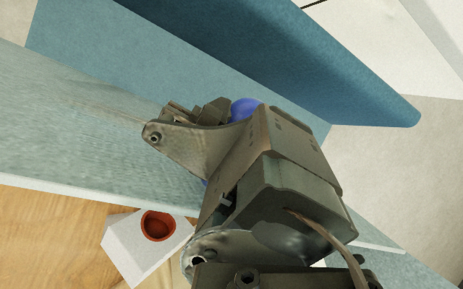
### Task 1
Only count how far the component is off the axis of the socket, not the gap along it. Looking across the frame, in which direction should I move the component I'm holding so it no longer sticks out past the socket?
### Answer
To the left.

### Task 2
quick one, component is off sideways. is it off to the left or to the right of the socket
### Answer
to the right

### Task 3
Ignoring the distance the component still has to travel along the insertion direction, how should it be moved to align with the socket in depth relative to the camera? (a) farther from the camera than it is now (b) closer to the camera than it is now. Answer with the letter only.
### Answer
a

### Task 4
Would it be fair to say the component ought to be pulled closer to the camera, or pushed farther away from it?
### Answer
pushed

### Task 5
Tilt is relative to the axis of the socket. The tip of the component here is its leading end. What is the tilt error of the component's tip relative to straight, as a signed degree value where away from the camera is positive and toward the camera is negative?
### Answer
-16°
